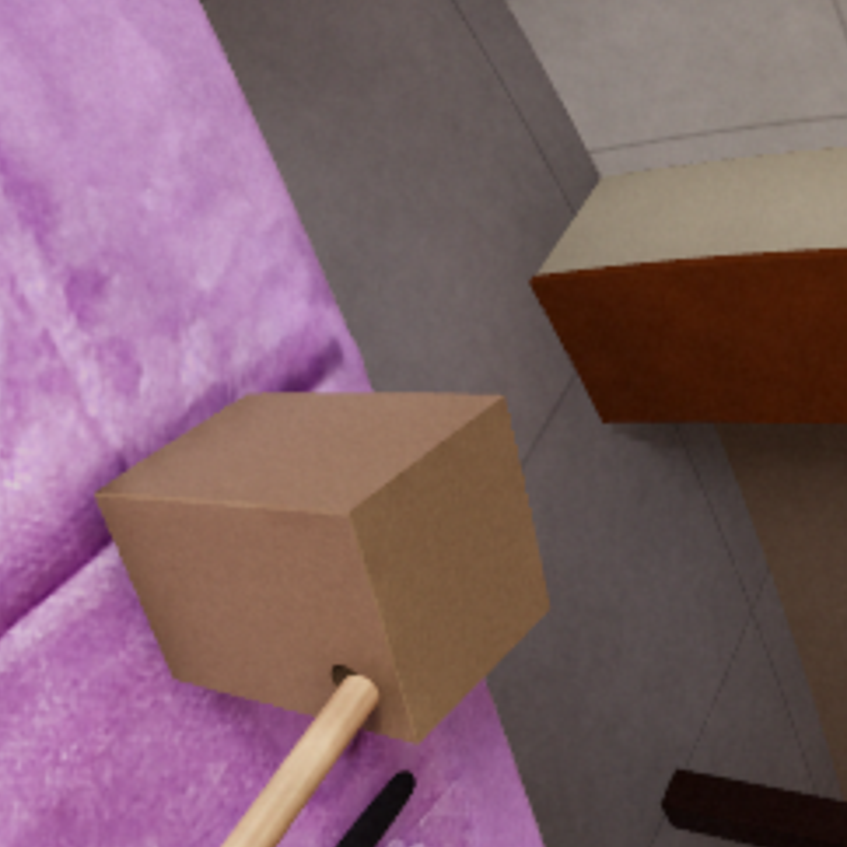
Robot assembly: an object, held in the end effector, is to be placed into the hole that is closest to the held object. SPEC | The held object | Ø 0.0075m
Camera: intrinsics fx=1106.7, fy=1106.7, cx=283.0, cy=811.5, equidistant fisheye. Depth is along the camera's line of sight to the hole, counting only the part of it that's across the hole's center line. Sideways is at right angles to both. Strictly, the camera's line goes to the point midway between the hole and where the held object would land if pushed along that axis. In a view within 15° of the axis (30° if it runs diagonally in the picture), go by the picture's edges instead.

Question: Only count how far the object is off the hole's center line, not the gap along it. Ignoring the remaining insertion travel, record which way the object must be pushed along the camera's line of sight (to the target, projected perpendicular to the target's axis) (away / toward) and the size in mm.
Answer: Away, 4 mm
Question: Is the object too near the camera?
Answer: Yes
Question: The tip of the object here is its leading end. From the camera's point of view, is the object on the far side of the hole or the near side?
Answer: The near side
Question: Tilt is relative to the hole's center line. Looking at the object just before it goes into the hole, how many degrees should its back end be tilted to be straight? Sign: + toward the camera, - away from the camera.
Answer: -5°
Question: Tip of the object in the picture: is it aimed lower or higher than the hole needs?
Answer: higher
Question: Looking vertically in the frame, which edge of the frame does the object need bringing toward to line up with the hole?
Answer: The top edge
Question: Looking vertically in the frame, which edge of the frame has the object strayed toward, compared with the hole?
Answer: The bottom edge
